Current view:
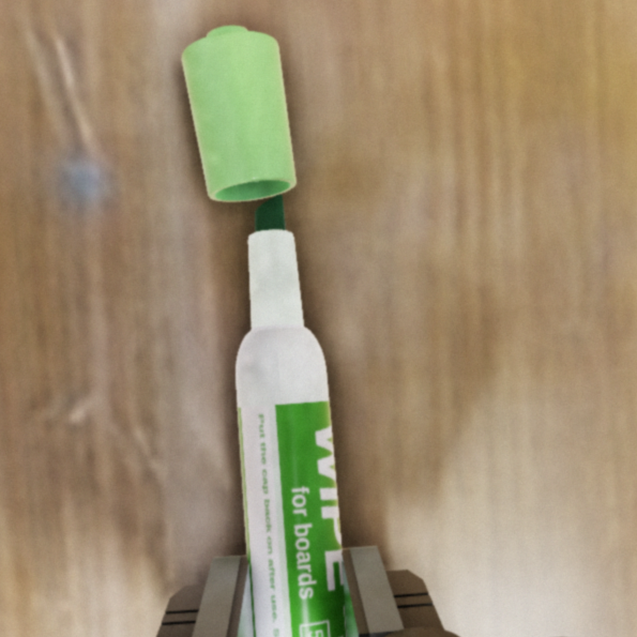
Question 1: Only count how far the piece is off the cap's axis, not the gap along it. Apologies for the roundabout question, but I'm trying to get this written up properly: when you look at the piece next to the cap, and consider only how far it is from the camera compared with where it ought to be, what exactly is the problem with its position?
It's too close to the camera

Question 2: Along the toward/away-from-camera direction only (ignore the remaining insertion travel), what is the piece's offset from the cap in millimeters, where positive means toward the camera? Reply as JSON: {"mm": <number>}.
{"mm": 1.8}

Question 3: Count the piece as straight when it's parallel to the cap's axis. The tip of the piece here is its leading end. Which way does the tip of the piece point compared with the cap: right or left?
Right

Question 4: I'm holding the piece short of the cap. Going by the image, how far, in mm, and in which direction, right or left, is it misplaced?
3.4 mm, right

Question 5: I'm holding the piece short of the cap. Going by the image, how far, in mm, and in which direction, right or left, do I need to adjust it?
3.4 mm, left

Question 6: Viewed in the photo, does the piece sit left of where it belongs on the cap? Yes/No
No
